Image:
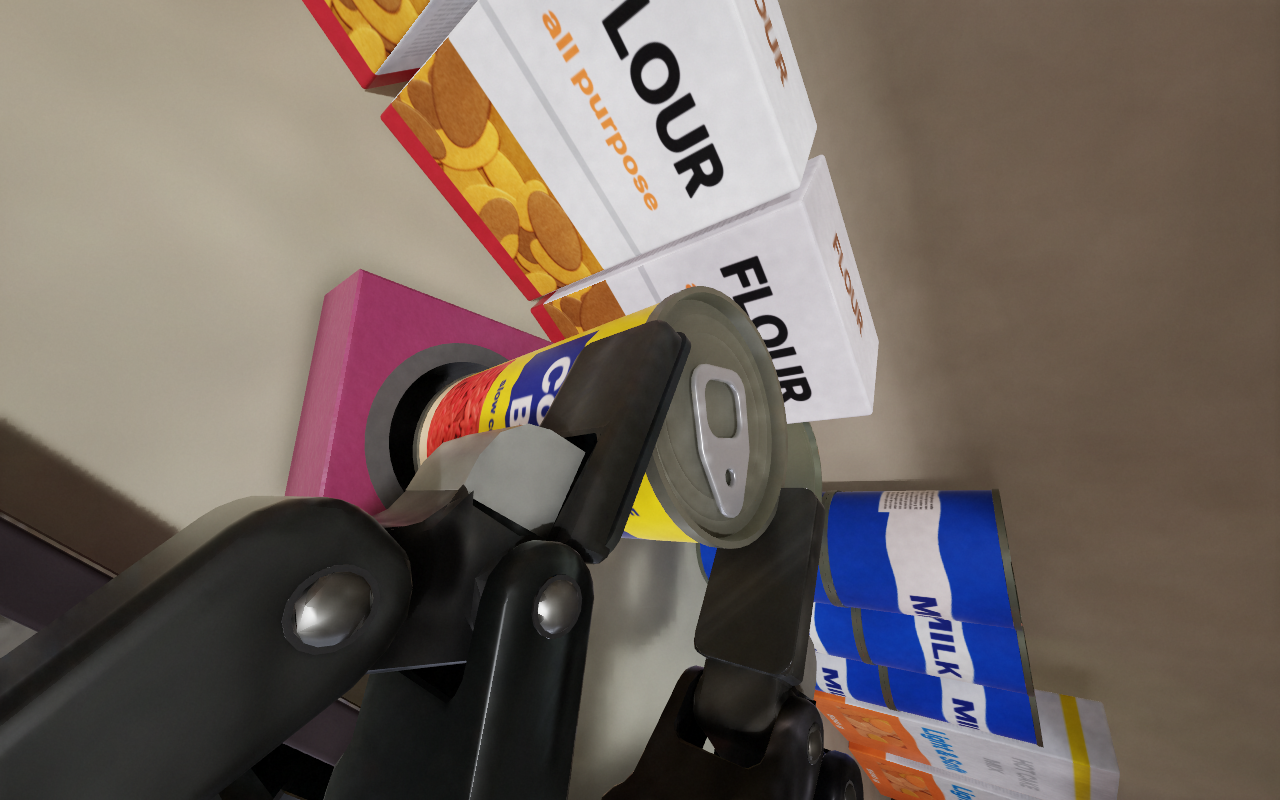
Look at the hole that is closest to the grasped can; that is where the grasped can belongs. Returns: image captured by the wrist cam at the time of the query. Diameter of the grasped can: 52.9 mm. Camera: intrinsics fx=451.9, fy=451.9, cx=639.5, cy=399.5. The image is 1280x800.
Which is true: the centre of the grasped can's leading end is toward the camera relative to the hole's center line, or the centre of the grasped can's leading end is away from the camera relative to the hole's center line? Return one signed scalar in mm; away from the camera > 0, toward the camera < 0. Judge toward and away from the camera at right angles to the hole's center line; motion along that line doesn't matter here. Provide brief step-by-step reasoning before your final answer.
Leading end at (494,449), hole at (473,441)
Gap along the axis ≈ 3.6 mm
Pushed straight in, it lands at (488,450)
Its miss has a component of 13.4 px away from the camera
Scale that way ≈ 2.63 px/mm
Offset = 13.4 / 2.63 = 5.1 mm
Answer: 5.1

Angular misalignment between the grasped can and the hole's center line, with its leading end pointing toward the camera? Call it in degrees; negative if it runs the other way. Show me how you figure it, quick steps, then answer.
Leading end at (494,449)
50 mm back along its center line: (592,434)
If it were straight, that would be at (602,437)
The difference has a component of 9.2 px toward the camera
At about 2.55 px/mm, that's 9.2 / 2.55 = 3.6 mm
Its back end leans asin(3.6 / 50) = 4° that way, so its leading end points away from the camera
Answer: -4

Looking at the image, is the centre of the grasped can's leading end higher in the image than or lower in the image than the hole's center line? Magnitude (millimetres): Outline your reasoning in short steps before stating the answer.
Leading end at (494,449), hole at (473,441)
Gap along the axis ≈ 3.6 mm
Pushed straight in, it lands at (488,450)
Its miss has a component of 11.1 px down in the image
Scale that way ≈ 2.95 px/mm
Offset = 11.1 / 2.95 = 3.8 mm
Answer: lower, 3.8 mm

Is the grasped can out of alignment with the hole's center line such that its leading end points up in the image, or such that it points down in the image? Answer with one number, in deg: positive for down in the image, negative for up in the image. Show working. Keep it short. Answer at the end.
Leading end at (494,449)
50 mm back along its center line: (592,434)
If it were straight, that would be at (602,437)
The difference has a component of 4.3 px up in the image
At about 3.73 px/mm, that's 4.3 / 3.73 = 1.2 mm
Its back end leans asin(1.2 / 50) = 1° that way, so its leading end points down in the image
Answer: 1
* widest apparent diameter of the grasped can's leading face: 158 px
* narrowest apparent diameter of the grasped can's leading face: 144 px
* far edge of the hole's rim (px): (536,433)
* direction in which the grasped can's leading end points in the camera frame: [-0.74, 0.15, 0.66]
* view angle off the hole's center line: 32°
